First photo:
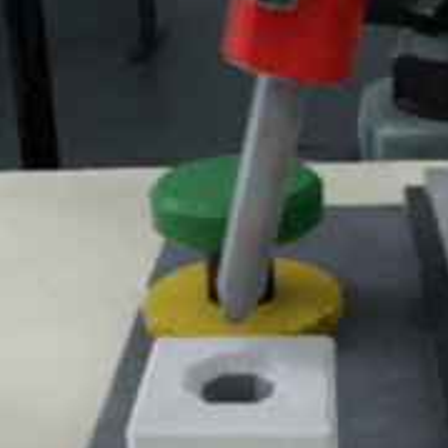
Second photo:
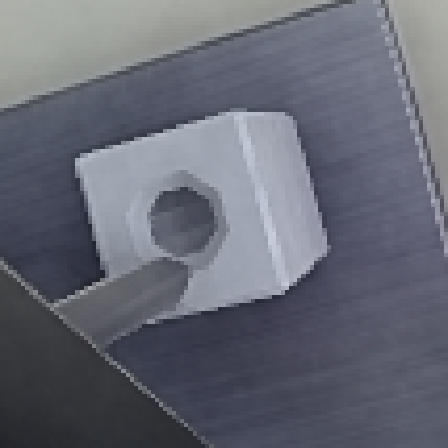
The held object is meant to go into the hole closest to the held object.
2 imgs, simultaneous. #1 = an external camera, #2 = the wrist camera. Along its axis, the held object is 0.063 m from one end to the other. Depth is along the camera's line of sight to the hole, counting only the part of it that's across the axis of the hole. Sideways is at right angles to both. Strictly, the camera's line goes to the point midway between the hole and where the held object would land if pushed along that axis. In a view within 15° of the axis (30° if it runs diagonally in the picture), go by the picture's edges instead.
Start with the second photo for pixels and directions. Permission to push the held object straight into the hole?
Not yet. Swing the held object's back end 14° toward the viewer, pivoting on its leading end. Shift the held object 6 mm toward the top of the picture. Then slide it straight in.

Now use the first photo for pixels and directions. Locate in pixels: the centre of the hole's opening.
[236, 377]

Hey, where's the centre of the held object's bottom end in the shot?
[233, 322]

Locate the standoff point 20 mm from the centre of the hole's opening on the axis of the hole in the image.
[227, 225]

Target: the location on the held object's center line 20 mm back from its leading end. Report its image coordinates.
[264, 173]

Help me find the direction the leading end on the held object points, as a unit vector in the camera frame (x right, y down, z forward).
[-0.18, 0.94, 0.29]

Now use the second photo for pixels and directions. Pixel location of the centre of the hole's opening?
[176, 223]

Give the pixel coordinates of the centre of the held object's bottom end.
[183, 272]

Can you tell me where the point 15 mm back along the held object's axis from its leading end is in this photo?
[117, 305]

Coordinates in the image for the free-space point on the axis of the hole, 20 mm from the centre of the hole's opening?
[121, 241]

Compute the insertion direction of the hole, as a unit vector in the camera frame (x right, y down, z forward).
[0.37, -0.06, 0.93]

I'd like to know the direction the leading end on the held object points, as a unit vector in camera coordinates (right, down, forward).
[0.56, -0.17, 0.81]

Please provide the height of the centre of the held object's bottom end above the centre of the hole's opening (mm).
5

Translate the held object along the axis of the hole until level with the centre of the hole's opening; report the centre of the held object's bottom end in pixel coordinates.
[193, 266]

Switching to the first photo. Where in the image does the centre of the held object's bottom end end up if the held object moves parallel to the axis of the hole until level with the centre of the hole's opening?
[235, 354]
